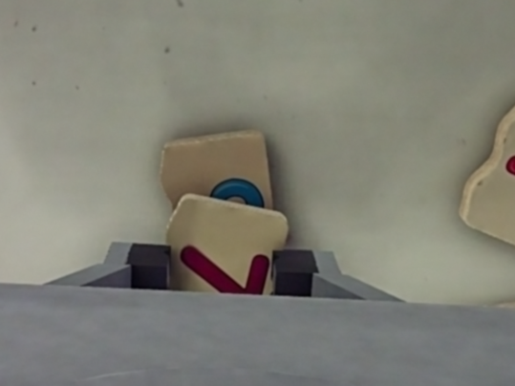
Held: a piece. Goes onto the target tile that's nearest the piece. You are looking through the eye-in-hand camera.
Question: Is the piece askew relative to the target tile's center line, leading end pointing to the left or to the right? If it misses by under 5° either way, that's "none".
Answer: none

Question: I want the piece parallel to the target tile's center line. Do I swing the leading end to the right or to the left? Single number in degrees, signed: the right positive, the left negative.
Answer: 1

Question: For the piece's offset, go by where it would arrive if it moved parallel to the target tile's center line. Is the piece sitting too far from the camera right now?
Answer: Yes

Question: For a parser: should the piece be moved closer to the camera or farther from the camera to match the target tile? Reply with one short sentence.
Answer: It should be moved closer to the camera.

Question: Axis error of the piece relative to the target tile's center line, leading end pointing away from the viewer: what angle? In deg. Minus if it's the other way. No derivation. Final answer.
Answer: 6

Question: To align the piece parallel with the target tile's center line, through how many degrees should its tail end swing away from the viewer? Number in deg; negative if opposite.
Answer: 6

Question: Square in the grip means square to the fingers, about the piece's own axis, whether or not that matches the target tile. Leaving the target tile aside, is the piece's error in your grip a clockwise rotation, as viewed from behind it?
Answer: Yes

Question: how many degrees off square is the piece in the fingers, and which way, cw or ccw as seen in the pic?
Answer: 10° cw

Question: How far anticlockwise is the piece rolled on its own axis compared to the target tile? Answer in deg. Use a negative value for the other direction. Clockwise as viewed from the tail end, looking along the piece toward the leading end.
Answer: -20

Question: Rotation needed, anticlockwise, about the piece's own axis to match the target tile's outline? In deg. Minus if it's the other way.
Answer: 20

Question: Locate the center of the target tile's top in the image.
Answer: [218, 206]

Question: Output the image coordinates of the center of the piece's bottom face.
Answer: [216, 270]

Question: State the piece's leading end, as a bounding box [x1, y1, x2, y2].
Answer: [147, 190, 288, 348]

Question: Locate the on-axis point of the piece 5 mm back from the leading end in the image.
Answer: [216, 276]

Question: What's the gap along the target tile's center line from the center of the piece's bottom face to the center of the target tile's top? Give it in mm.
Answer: 14.9 mm

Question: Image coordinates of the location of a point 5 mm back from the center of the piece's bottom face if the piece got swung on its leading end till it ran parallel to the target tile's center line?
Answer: [215, 279]

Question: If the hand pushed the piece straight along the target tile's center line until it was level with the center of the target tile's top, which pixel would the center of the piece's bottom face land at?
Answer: [217, 248]
